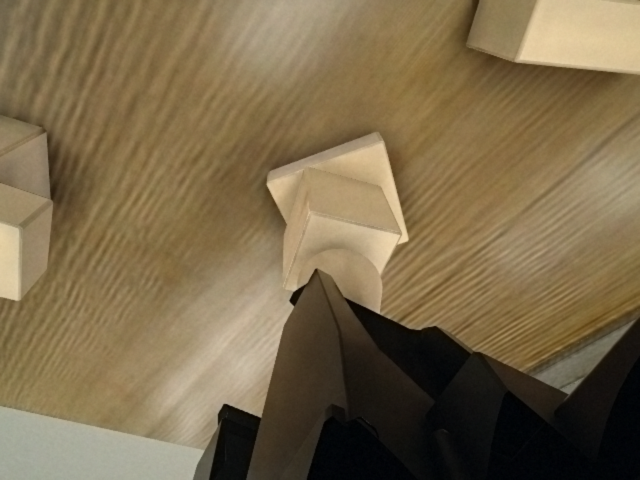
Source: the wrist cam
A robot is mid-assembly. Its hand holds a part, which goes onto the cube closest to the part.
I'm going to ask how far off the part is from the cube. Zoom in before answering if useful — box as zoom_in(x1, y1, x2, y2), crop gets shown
zoom_in(220, 180, 430, 390)
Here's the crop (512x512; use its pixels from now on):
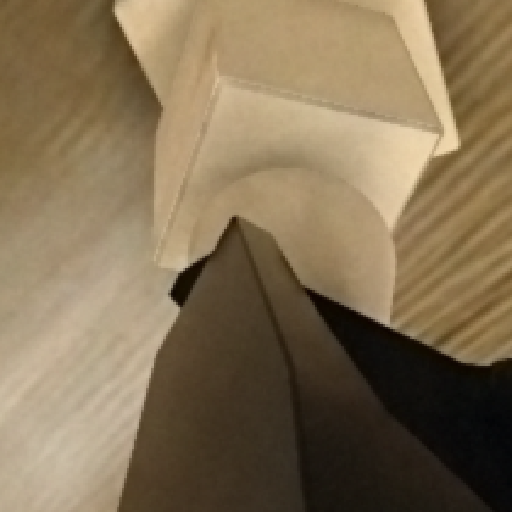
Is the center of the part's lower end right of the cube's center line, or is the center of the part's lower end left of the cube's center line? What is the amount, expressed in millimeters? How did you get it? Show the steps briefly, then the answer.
Leading end at (290, 263), cube at (293, 203)
Gap along the axis ≈ 9.4 mm
Pushed straight on, it lands at (281, 210)
Its miss has a component of 13.0 px left
Scale that way ≈ 7.91 px/mm
Offset = 13.0 / 7.91 = 1.6 mm
Final answer: Left, 1.6 mm
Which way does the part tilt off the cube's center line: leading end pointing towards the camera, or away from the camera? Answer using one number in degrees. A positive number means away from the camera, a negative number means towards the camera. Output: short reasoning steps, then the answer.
Leading end at (290, 263)
10 mm back along its center line: (289, 305)
If it were straight, that would be at (301, 329)
The difference has a component of 20.6 px towards the camera
At about 6.27 px/mm, that's 20.6 / 6.27 = 3.3 mm
Its back end leans asin(3.3 / 10) = 19° that way, so its leading end points away from the camera
Final answer: 19
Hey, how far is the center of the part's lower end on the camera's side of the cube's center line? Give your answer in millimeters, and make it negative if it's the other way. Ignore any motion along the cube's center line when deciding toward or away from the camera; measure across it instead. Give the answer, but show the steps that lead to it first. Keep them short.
Leading end at (290, 263), cube at (293, 203)
Gap along the axis ≈ 9.4 mm
Pushed straight on, it lands at (281, 210)
Its miss has a component of 4.3 px away from the camera
Scale that way ≈ 5.94 px/mm
Offset = 4.3 / 5.94 = 0.7 mm
Final answer: -0.7
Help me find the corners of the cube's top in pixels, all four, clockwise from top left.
(216, 76), (451, 130), (354, 304), (150, 270)
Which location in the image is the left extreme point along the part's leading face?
(189, 277)
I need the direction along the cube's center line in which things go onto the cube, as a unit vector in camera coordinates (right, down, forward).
[-0.08, -0.60, 0.80]
